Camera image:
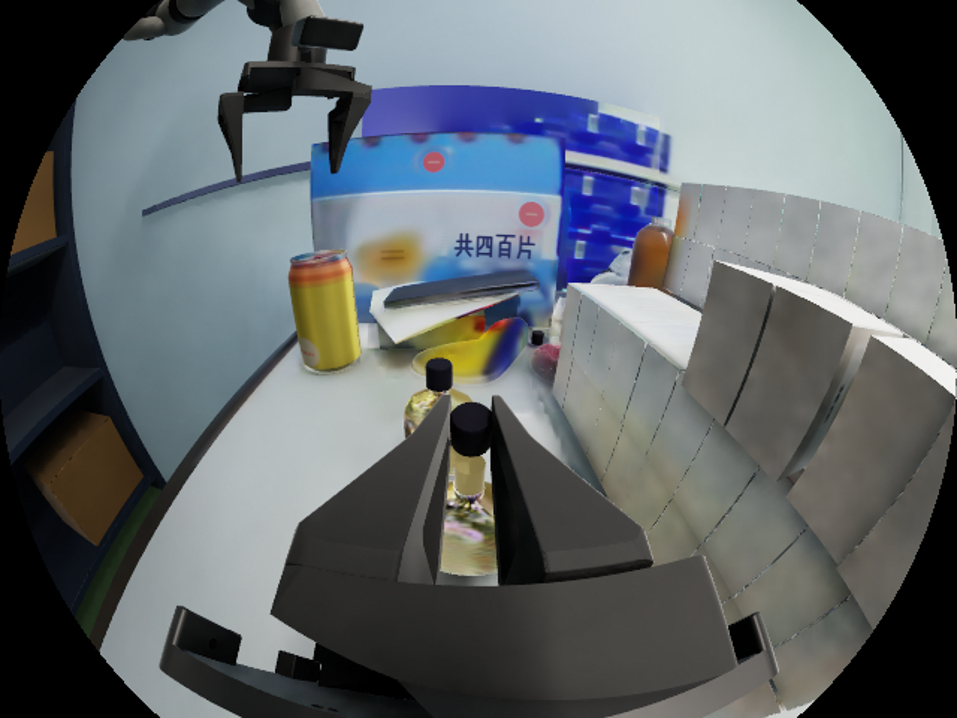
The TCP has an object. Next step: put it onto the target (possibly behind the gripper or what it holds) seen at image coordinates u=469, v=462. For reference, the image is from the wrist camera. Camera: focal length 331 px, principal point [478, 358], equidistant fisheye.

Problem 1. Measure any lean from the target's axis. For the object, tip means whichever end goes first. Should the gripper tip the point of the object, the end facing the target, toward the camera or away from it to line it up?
Toward the camera
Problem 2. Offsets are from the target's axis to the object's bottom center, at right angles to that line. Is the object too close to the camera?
No.
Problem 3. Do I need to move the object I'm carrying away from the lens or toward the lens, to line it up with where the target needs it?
I need to move it toward the lens.
